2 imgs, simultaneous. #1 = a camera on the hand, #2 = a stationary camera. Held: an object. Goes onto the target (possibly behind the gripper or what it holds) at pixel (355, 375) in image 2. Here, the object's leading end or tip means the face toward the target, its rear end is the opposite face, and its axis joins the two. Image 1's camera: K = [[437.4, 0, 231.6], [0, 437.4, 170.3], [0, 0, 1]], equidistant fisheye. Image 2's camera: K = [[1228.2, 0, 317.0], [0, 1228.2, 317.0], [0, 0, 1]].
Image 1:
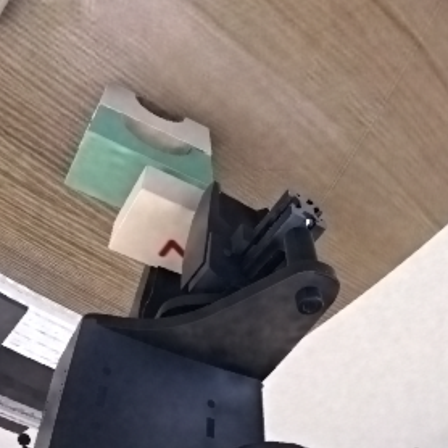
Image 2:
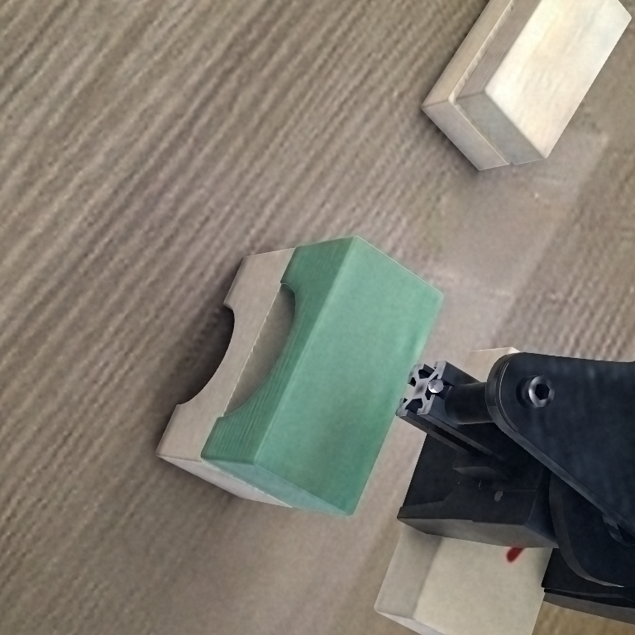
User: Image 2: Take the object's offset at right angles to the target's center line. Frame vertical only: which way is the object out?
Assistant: Toward the bottom
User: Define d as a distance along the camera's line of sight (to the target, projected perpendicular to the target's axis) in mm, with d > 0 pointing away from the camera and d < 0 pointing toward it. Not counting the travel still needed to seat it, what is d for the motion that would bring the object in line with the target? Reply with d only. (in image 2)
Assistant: -10
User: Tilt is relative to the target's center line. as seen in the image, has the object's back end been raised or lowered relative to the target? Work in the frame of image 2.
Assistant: it's been raised.
